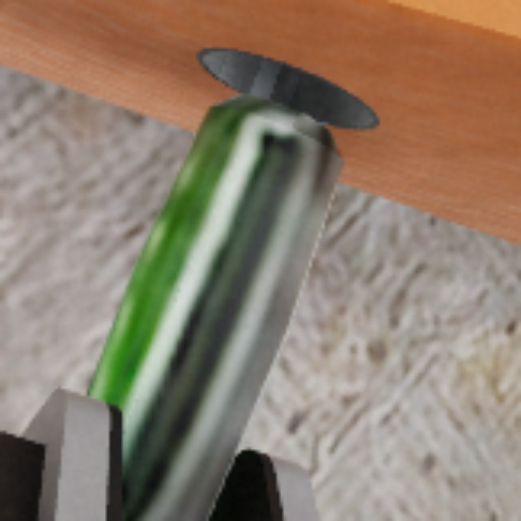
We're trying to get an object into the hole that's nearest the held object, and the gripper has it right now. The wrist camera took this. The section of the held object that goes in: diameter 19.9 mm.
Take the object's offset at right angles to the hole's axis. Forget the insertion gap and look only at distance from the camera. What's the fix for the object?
Move it toward the camera.
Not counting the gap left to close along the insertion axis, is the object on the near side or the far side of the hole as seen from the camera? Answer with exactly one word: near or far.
far
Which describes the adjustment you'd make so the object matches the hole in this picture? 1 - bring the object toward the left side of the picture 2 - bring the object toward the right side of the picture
1
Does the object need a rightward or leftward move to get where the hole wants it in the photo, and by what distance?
Leftward, 1 mm
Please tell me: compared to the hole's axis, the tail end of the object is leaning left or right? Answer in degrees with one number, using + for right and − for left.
-1
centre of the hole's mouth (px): x=286, y=91
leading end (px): x=283, y=116
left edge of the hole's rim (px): x=203, y=59
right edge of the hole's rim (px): x=370, y=123
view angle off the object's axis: 79°
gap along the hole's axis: 3 mm
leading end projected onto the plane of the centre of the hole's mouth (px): x=290, y=98
